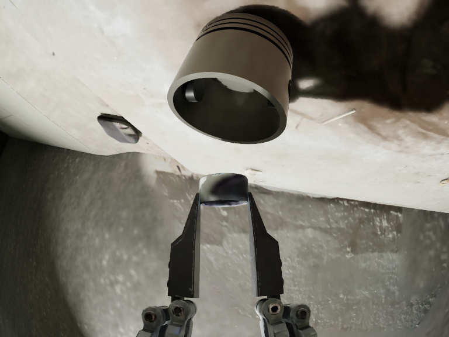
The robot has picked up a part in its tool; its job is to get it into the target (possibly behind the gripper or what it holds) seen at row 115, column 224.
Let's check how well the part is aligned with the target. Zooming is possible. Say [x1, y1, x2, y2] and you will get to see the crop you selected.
[80, 0, 310, 230]
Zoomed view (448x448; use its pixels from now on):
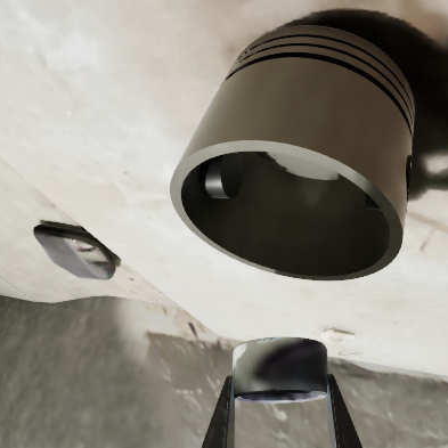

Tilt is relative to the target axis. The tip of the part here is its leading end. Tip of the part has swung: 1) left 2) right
1

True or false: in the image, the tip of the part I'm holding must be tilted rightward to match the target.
True

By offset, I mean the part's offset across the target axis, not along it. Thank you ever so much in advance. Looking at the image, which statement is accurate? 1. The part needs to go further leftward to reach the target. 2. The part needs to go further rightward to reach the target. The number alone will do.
1

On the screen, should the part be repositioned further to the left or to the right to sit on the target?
It should be repositioned further to the left.

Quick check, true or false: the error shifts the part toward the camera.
False

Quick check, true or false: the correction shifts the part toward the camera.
True
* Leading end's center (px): [280, 348]
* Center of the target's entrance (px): [282, 225]
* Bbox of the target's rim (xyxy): [180, 151, 390, 276]
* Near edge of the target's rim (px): [296, 156]
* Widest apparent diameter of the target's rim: 215 px
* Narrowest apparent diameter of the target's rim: 114 px
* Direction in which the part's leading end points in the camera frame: [-0.02, -0.96, 0.29]
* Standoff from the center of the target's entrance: 23.1 mm
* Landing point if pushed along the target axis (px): [297, 283]
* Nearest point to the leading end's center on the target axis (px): [258, 307]
